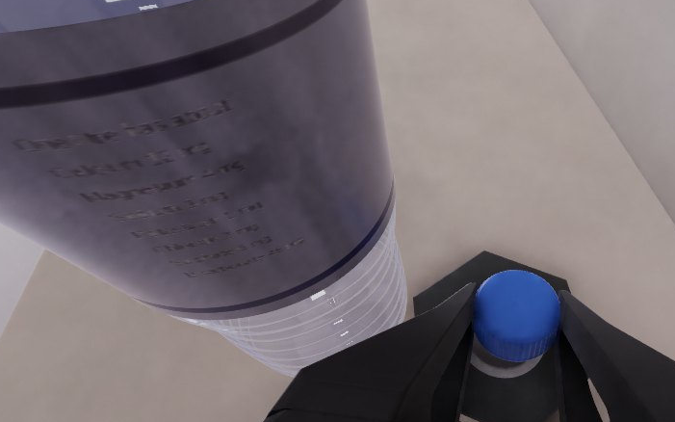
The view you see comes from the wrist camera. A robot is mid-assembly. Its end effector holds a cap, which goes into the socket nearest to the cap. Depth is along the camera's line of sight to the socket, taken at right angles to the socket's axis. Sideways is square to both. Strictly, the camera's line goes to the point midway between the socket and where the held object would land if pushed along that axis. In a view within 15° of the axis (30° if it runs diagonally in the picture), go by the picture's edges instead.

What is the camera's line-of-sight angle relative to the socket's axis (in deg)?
22
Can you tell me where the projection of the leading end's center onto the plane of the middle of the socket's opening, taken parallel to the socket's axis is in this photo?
(504, 341)
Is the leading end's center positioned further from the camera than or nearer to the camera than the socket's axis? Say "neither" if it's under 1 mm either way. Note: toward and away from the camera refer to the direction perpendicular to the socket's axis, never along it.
Nearer
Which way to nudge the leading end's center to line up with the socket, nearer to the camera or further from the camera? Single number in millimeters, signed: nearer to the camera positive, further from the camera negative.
-3.2
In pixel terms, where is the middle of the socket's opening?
(502, 331)
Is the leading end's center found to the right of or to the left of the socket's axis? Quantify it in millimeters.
2.6 mm right
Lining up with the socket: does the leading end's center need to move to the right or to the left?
Left
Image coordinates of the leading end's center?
(514, 322)
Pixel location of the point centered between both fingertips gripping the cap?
(515, 300)
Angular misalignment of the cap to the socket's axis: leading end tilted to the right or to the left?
Right
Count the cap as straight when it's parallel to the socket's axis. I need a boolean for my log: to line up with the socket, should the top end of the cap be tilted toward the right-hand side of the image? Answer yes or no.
yes
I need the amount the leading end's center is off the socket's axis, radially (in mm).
4.1
